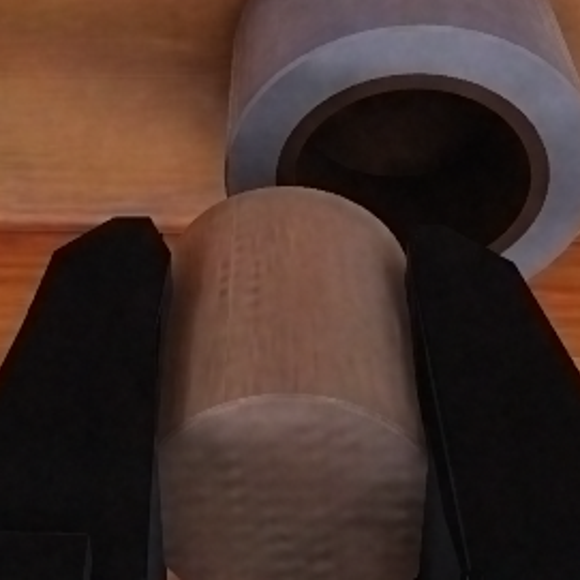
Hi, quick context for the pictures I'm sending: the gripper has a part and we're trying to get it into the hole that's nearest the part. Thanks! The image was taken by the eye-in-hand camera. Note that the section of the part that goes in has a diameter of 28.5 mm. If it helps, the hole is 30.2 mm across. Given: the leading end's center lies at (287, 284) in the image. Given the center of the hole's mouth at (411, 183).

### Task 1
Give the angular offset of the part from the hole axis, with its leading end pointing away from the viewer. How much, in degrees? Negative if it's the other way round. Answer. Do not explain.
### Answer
7

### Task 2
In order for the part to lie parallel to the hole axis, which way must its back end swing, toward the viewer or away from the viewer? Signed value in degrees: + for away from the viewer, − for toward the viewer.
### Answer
7

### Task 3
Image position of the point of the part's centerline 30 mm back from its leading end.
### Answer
(289, 505)

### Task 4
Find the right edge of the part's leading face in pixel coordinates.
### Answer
(410, 277)

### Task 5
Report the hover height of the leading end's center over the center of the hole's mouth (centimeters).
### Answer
1.7 cm

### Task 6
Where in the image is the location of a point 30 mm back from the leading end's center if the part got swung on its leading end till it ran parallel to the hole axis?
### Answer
(287, 532)

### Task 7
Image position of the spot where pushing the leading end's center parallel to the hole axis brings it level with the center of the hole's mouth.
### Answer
(287, 183)
